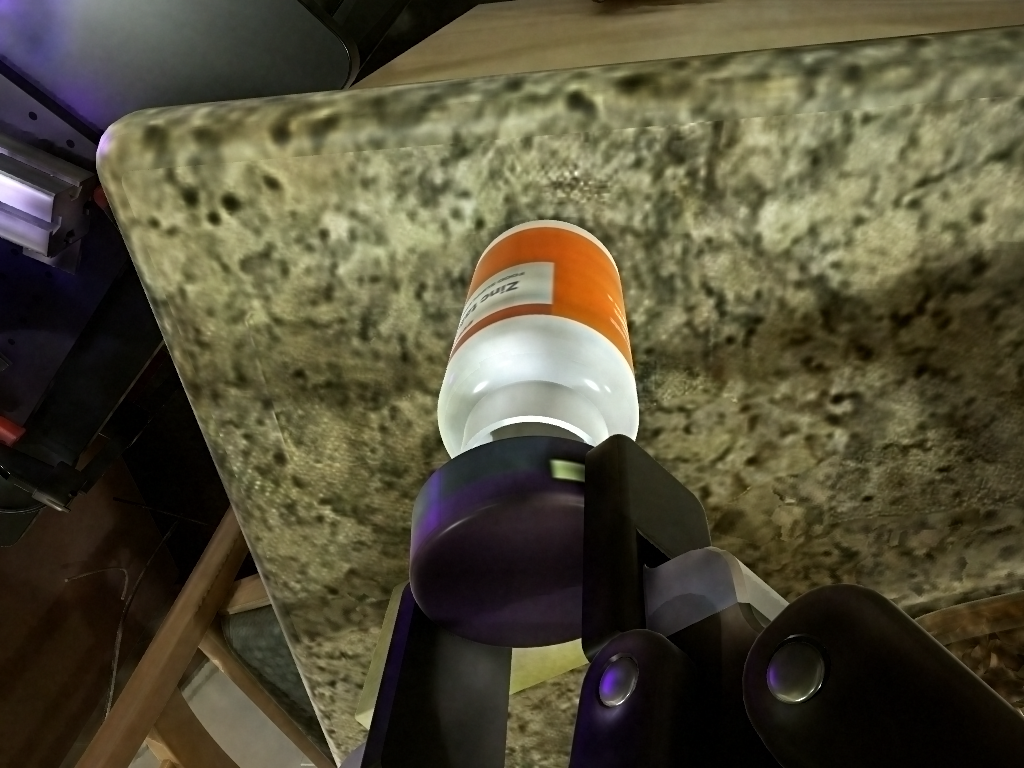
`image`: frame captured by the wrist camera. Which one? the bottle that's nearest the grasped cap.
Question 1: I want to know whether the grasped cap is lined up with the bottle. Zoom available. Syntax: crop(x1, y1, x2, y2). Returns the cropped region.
crop(210, 170, 750, 710)
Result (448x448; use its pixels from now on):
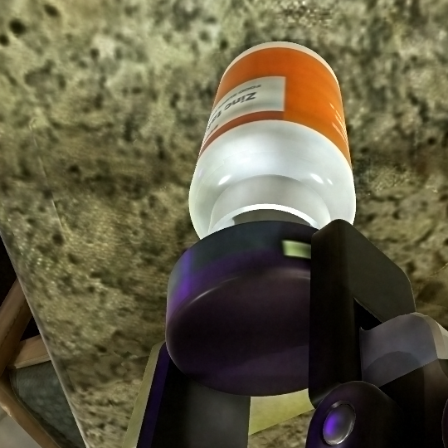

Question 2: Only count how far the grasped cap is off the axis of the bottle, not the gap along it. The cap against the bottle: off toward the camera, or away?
toward the camera

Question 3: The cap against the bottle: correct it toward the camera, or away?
away

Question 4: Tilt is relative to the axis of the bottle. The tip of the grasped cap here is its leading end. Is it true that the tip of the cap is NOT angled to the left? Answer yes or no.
no

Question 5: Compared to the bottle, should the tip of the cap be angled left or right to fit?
Right.

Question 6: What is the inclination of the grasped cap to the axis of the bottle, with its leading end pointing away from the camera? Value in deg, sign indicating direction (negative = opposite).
-6
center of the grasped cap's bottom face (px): [263, 288]
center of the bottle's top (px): [268, 256]
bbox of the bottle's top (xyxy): [205, 204, 332, 302]
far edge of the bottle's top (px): [264, 303]
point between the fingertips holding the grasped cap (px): [276, 306]
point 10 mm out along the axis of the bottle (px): [266, 281]
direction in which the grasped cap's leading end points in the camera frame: [-0.07, -0.63, 0.78]
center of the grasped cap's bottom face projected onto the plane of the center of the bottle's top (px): [269, 206]
